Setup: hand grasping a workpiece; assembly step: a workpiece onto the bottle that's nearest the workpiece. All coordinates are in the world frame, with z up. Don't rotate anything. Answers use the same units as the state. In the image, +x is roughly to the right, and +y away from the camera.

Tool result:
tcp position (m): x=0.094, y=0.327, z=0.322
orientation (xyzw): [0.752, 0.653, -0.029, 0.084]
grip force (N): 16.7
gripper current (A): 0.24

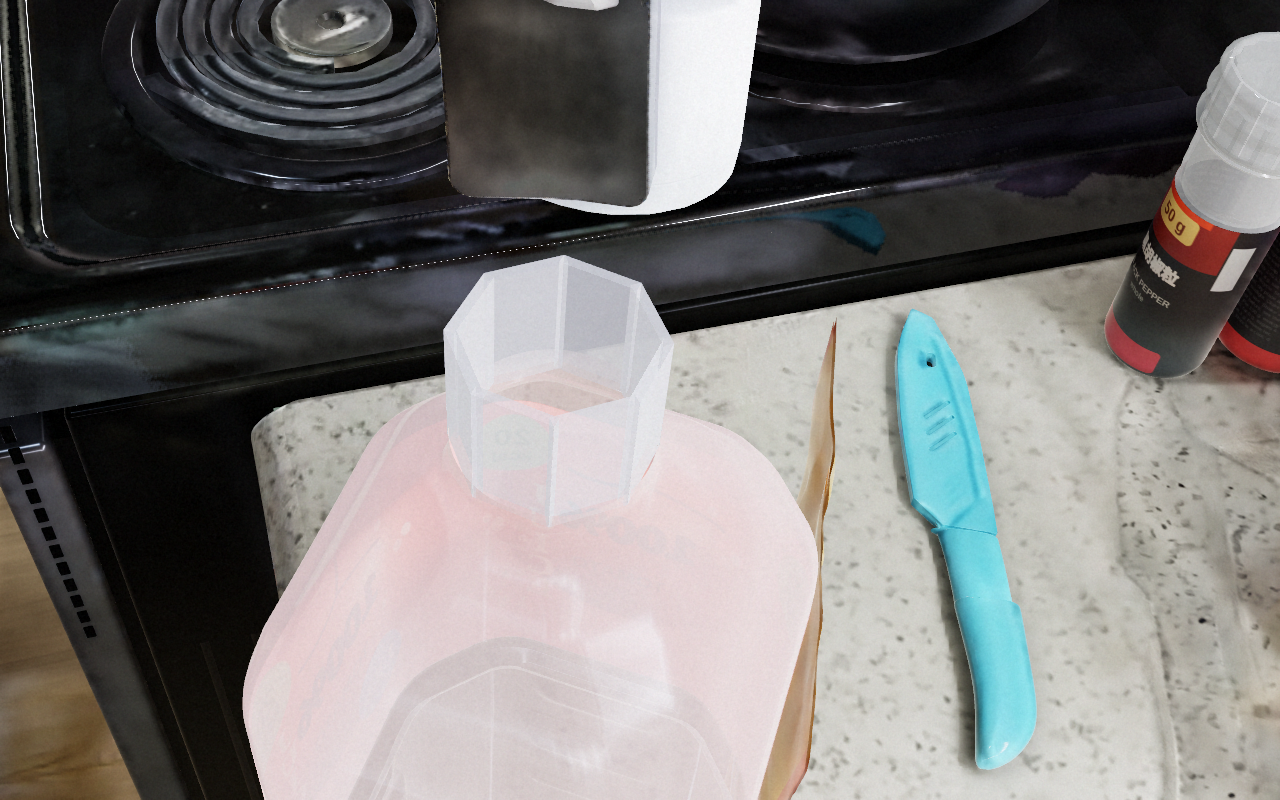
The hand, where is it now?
x=0.094, y=0.327, z=0.322
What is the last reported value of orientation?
[0.752, 0.653, -0.029, 0.084]
